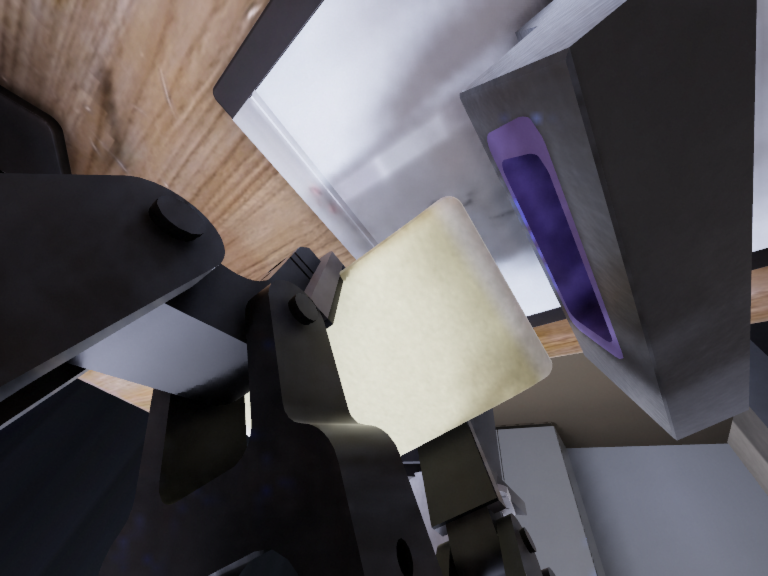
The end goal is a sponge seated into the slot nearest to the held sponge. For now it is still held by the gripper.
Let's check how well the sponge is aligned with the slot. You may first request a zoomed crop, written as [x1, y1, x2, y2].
[220, 10, 680, 470]
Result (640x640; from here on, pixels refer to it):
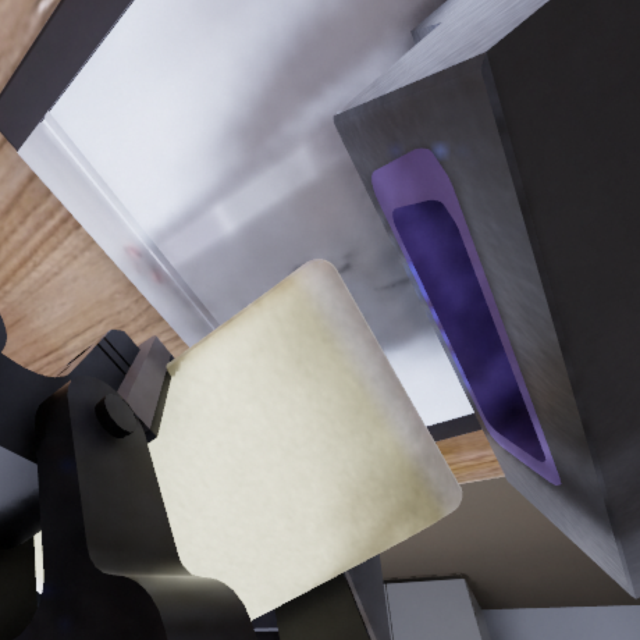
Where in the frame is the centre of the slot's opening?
(474, 348)
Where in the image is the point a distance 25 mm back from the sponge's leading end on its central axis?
(306, 445)
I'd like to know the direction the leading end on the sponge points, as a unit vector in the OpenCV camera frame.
[0.81, -0.56, -0.16]
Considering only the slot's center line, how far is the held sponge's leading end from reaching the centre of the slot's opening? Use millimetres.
19.4 mm
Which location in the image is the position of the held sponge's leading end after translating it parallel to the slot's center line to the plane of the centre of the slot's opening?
(476, 337)
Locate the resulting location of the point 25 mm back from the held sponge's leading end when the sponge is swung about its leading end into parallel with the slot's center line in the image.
(307, 445)
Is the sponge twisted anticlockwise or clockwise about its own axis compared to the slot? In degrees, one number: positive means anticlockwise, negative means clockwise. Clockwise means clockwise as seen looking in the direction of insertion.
7.0
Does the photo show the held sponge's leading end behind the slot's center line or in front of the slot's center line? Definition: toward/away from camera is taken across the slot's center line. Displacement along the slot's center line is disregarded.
in front
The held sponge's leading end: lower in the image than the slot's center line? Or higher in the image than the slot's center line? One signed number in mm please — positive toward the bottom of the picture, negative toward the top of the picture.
-1.9
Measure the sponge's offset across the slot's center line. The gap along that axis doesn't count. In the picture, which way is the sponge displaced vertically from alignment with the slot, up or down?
Up
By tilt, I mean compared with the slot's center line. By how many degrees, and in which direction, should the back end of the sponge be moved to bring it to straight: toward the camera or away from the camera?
3.6°, away from the camera
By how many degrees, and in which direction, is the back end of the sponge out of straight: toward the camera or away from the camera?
3.6°, toward the camera
